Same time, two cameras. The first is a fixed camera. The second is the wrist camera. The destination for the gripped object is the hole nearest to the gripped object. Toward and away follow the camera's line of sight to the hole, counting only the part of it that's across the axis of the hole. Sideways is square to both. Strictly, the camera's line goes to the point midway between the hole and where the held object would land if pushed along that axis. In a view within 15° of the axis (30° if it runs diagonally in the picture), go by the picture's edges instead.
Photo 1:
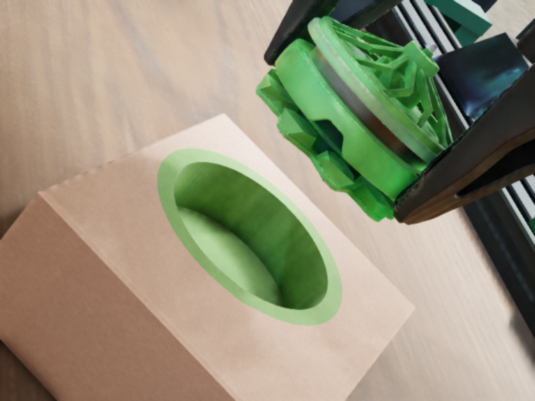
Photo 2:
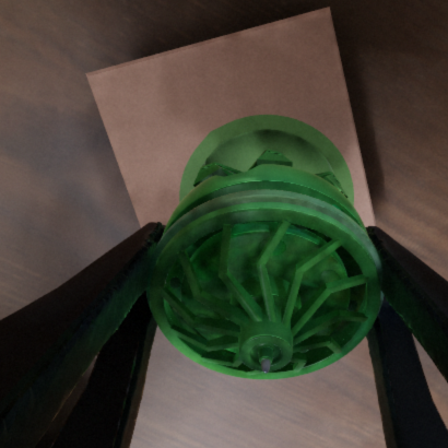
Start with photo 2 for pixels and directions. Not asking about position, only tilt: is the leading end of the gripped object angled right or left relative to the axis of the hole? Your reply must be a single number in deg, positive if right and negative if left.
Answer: -0.6
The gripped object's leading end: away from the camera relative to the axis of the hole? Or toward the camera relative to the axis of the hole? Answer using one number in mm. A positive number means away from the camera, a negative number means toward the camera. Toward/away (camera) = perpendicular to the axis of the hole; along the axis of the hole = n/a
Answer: -4.0
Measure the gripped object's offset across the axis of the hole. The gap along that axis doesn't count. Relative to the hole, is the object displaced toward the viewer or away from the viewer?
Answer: Toward the viewer
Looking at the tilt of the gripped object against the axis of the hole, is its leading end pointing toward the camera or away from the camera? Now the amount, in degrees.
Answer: toward, 11.6°
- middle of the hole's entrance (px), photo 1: [253, 233]
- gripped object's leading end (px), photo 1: [323, 151]
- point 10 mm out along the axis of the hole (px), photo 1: [275, 209]
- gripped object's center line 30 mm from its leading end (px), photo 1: [410, 69]
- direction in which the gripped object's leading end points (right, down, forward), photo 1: [-0.70, 0.66, 0.27]
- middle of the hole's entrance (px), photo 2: [266, 200]
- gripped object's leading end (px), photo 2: [264, 232]
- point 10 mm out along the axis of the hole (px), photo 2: [266, 211]
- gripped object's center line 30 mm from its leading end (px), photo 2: [265, 329]
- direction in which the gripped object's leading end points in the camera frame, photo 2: [0.00, -0.41, 0.91]
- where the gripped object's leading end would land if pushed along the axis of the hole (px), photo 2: [265, 189]
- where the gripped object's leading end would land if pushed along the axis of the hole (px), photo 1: [245, 235]
